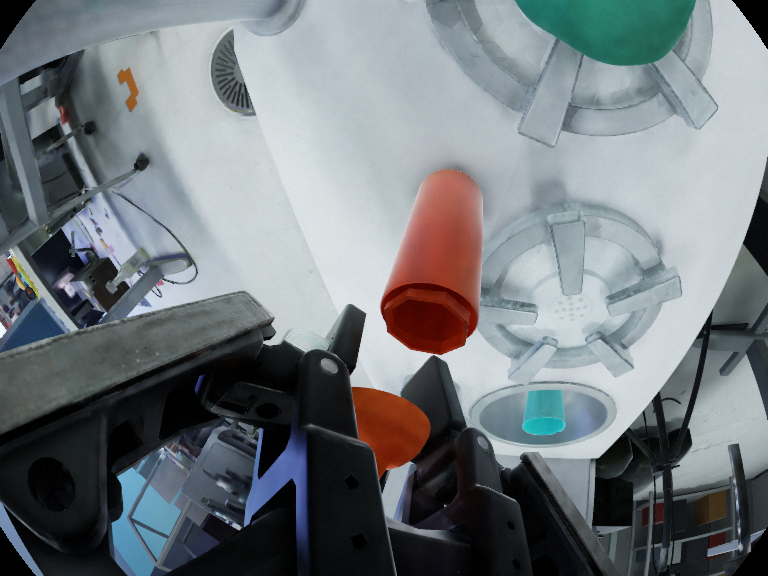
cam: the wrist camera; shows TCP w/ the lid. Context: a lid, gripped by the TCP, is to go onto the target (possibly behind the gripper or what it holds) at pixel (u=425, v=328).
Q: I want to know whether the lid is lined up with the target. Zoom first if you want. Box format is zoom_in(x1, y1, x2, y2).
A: zoom_in(270, 270, 510, 510)
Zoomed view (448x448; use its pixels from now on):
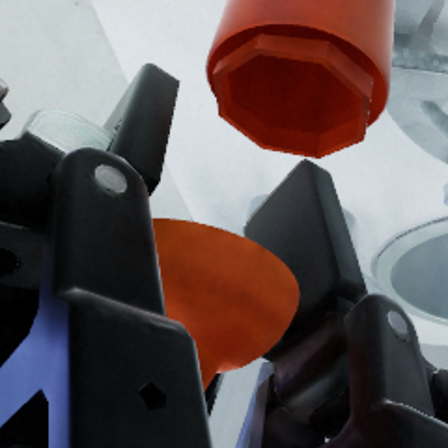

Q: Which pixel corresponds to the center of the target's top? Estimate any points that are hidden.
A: [290, 108]

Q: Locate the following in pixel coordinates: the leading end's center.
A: [189, 283]

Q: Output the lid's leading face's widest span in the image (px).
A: 220 px

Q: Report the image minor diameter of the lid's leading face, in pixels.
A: 114 px

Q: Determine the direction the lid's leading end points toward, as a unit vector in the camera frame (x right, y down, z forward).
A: [0.18, -0.53, 0.83]

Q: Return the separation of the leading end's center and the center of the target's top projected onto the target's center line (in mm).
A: 32.9 mm

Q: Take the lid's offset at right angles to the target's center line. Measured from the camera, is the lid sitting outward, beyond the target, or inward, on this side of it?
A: Outward

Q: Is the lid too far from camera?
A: Yes

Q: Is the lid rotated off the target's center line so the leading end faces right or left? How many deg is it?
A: Left, 6°

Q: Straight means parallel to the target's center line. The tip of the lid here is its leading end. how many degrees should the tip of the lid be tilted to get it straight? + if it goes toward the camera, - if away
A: +12°

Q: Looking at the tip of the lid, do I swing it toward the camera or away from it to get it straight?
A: Toward
